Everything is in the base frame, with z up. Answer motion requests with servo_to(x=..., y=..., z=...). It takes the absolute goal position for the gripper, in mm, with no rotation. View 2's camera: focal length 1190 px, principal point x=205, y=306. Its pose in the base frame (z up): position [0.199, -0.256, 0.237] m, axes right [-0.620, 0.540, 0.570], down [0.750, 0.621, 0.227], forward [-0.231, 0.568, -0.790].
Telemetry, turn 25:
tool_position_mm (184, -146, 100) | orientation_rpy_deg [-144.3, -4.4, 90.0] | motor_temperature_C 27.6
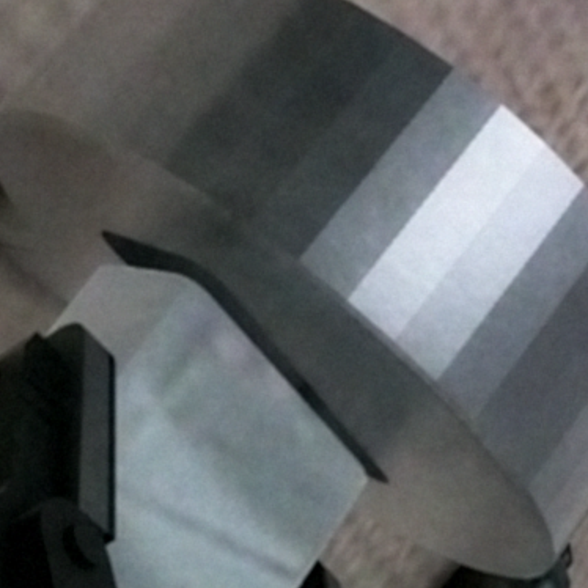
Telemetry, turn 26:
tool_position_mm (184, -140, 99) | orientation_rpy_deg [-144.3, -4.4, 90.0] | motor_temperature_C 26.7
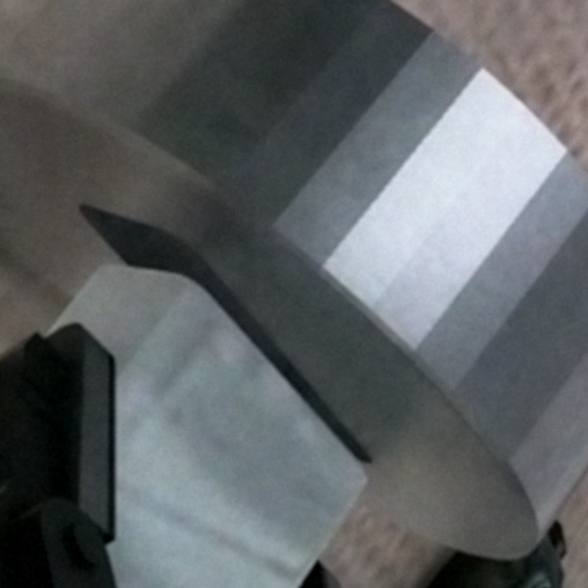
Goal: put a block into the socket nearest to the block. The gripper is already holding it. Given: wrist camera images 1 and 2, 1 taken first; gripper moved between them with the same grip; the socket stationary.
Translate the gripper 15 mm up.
servo_to(x=184, y=-140, z=114)
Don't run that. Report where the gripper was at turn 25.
(184, -146, 100)
